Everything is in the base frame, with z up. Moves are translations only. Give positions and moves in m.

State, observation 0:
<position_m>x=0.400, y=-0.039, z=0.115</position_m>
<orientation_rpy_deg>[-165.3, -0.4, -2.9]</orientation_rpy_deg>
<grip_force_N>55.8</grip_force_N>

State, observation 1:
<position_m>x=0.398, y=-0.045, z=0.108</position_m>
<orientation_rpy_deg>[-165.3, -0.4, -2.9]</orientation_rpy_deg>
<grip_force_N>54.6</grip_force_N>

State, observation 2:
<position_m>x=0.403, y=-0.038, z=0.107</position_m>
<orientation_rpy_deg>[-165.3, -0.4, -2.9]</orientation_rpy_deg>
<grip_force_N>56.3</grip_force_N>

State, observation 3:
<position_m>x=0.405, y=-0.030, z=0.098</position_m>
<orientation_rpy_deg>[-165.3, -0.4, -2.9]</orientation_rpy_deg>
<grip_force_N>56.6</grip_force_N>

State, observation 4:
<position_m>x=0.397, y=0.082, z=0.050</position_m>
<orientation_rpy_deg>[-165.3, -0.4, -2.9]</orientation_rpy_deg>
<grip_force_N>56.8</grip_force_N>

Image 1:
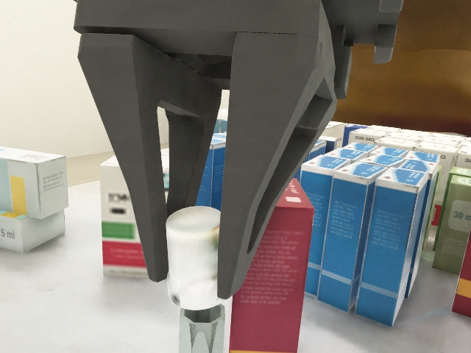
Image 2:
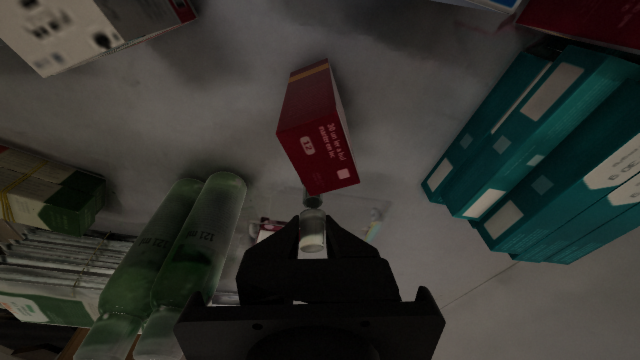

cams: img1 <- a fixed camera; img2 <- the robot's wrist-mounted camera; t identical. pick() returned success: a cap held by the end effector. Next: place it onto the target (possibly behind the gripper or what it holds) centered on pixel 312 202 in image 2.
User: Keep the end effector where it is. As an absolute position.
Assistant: x=0.397, y=0.082, z=0.050
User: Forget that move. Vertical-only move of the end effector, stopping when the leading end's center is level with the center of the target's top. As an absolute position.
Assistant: x=0.397, y=0.082, z=0.040
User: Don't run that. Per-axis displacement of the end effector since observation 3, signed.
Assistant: x=-0.008, y=0.112, z=-0.048
